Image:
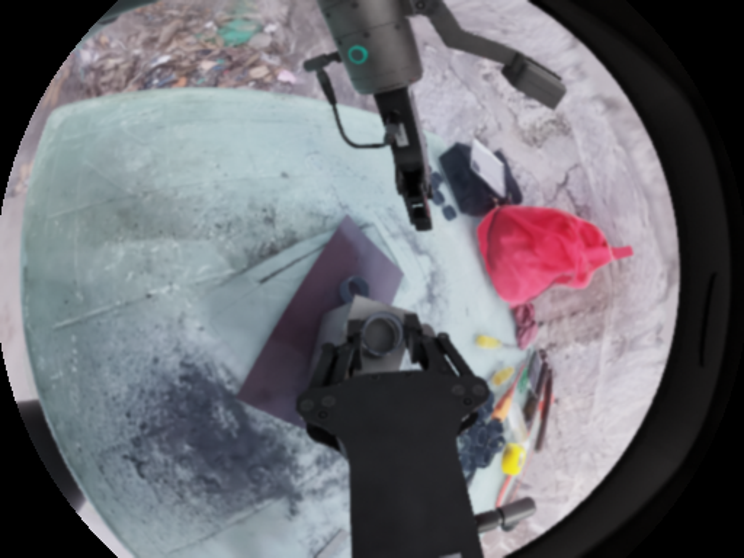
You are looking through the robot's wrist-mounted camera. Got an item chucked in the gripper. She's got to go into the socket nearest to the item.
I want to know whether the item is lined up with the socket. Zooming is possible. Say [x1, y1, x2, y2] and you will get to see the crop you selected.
[310, 250, 460, 400]
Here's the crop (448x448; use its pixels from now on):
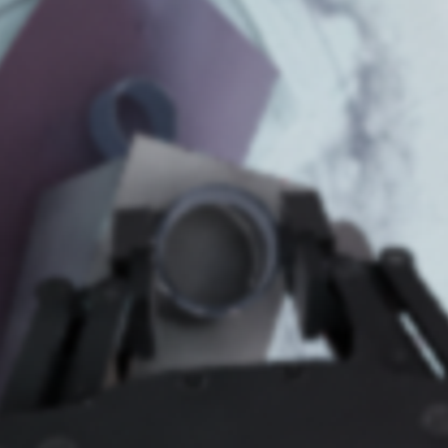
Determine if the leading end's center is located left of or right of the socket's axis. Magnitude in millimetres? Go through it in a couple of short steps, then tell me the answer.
Leading end at (215, 255), socket at (191, 259)
Gap along the axis ≈ 0.3 mm
Pushed straight in, it lands at (215, 255)
Its miss has a component of 24.4 px right
Scale that way ≈ 4.09 px/mm
Offset = 24.4 / 4.09 = 6.0 mm
Answer: Right, 6.0 mm
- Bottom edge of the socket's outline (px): (191, 325)
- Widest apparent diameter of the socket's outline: 133 px
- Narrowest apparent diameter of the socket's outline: 131 px
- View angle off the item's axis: 7 deg
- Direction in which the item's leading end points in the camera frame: [0.00, 0.33, 0.94]
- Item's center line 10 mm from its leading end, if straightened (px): (217, 249)
